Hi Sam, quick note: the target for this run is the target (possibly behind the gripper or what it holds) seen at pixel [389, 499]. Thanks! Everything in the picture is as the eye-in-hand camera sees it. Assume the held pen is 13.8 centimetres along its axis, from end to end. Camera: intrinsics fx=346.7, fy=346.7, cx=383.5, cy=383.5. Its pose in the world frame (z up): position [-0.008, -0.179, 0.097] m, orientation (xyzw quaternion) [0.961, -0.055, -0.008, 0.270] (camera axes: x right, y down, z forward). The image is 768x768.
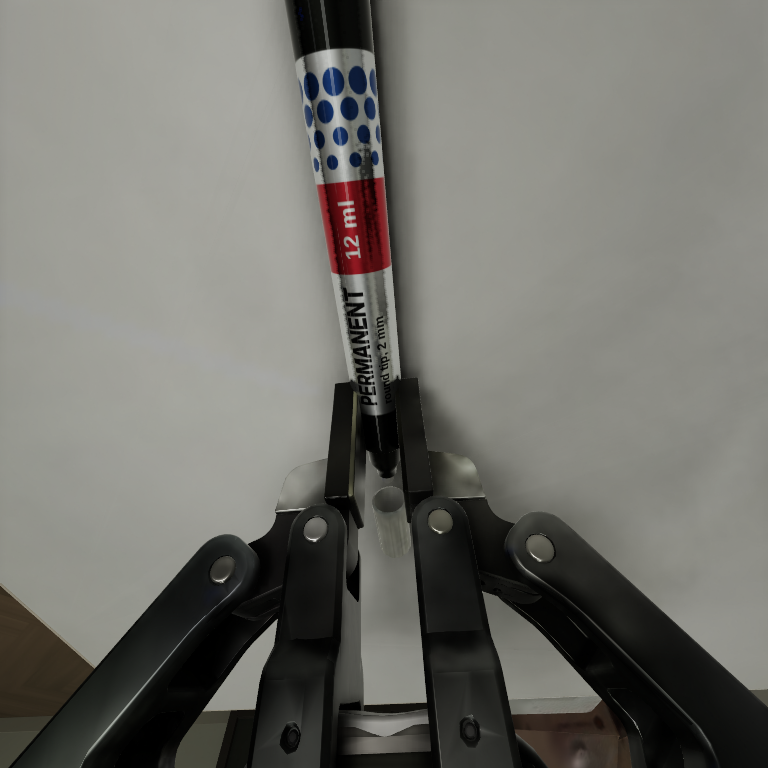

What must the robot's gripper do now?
It's lined up and straight, so guide it straight in.
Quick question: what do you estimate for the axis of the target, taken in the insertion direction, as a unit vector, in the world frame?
[0.00, -1.00, 0.00]
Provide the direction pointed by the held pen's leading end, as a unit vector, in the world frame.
[-0.01, -1.00, 0.00]
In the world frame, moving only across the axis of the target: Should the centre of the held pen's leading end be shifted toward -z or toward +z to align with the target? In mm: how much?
-z, 0.3 mm
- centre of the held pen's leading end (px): (388, 483)
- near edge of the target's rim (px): (390, 512)
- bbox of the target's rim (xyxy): [374, 487, 404, 512]
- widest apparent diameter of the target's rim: 31 px
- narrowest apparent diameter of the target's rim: 24 px
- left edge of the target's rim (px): (373, 502)
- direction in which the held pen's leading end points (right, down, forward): [0.10, 0.85, 0.52]
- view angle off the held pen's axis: 43°
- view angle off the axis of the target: 40°
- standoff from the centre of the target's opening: 9.0 mm
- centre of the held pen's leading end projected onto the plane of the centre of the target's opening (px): (391, 499)
